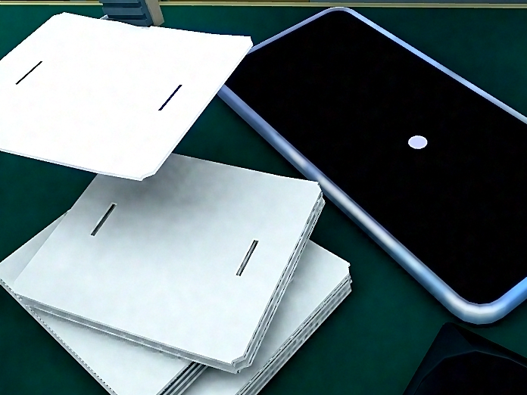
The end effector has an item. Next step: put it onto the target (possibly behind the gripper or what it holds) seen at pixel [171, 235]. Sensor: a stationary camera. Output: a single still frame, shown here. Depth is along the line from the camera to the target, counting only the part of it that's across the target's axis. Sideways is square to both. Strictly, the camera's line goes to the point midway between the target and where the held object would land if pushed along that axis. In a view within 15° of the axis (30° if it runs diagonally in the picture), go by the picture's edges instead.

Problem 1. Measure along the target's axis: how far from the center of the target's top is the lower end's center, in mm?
36.4 mm
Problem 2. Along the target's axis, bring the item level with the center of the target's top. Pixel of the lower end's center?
(133,168)
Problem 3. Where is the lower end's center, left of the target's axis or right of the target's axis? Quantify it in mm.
Left, 2.5 mm
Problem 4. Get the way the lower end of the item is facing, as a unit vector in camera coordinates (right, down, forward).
[0.10, 0.71, 0.70]
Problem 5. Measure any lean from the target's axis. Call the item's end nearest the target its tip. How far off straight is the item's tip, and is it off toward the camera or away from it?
2°, toward the camera
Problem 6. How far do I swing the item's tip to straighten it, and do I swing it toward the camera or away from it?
2°, away from the camera
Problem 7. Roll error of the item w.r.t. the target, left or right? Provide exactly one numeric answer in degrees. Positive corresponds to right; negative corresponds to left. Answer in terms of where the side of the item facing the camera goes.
0
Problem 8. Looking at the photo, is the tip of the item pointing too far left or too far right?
It's pointing too far left.
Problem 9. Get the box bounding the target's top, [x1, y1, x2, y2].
[6, 140, 326, 368]
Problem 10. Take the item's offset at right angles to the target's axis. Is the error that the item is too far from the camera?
Yes
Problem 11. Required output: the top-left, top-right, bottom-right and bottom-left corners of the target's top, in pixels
(123,140), (326,183), (238,368), (6,291)
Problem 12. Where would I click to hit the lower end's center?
(97,86)
